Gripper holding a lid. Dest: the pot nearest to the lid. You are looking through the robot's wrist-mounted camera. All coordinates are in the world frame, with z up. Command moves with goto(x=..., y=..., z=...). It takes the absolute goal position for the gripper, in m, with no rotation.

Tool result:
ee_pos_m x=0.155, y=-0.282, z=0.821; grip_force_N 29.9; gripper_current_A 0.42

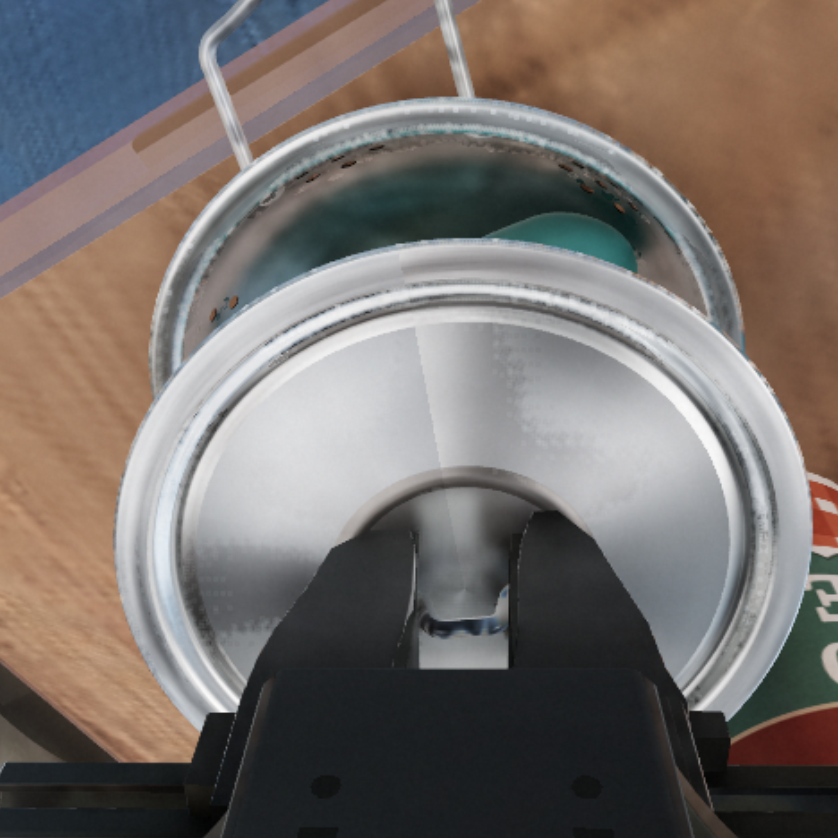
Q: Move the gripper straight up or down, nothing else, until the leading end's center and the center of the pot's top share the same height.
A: goto(x=0.155, y=-0.282, z=0.787)

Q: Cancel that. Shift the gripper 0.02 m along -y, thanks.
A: goto(x=0.155, y=-0.302, z=0.821)
